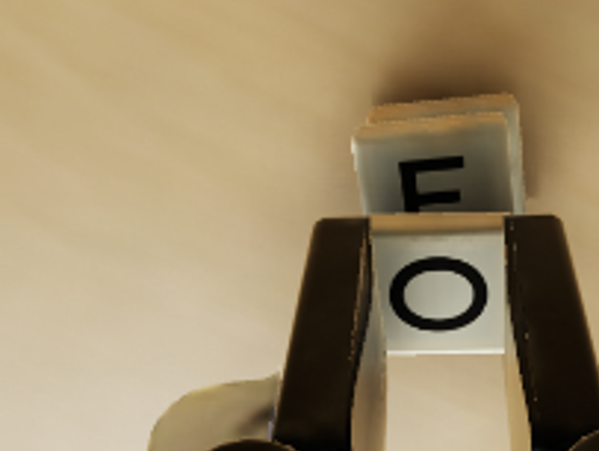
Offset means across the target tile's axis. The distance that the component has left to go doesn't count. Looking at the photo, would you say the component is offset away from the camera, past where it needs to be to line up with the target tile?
Yes
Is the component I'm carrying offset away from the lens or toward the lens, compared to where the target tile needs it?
It's offset away from the lens.
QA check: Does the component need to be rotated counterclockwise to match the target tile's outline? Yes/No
Yes
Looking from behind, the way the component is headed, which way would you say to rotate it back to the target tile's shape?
Counterclockwise.
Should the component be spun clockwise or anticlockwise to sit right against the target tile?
anticlockwise
